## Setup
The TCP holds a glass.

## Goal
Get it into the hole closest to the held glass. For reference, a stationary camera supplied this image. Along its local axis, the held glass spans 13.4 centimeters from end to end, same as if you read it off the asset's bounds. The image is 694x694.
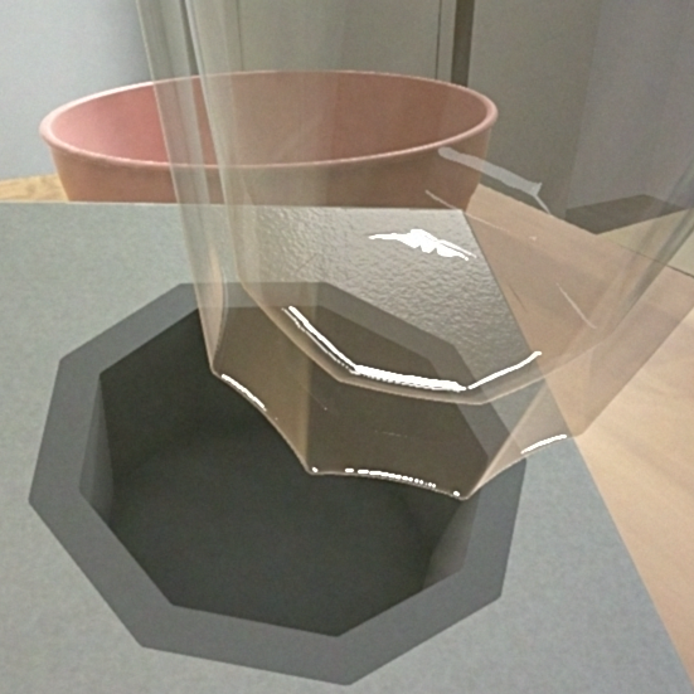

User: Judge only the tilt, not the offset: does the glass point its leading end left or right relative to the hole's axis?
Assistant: right
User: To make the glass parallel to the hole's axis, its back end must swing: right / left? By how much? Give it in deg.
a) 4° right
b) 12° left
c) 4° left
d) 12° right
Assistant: a
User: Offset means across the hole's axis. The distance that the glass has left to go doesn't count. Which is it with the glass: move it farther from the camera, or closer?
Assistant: Move it closer to the camera, 16.2 mm.
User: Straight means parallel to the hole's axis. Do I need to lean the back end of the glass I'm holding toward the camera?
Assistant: No.
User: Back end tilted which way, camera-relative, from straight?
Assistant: Toward the camera.
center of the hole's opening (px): (292, 443)
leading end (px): (405, 327)
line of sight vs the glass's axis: 41°
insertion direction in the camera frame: [-0.18, 0.56, 0.81]
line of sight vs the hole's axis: 38°
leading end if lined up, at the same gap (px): (308, 368)
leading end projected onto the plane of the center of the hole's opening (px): (380, 401)
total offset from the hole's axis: 21.4 mm
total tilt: 9°
